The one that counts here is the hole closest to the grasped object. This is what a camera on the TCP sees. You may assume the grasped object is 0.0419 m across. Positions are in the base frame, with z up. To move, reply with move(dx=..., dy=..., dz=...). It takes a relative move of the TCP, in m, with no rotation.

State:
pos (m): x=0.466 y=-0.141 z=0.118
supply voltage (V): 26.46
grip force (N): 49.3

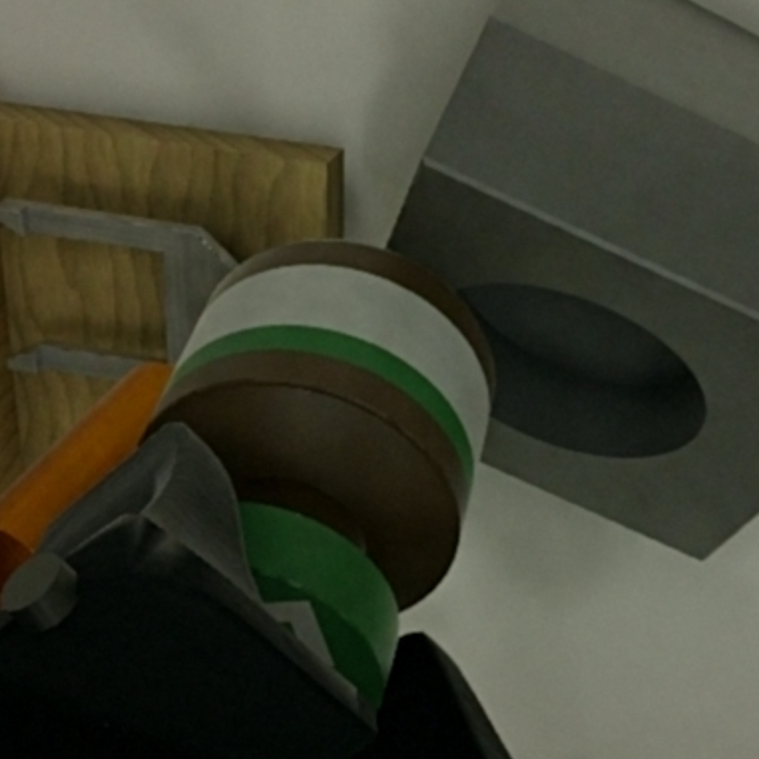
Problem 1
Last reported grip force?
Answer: 49.3 N
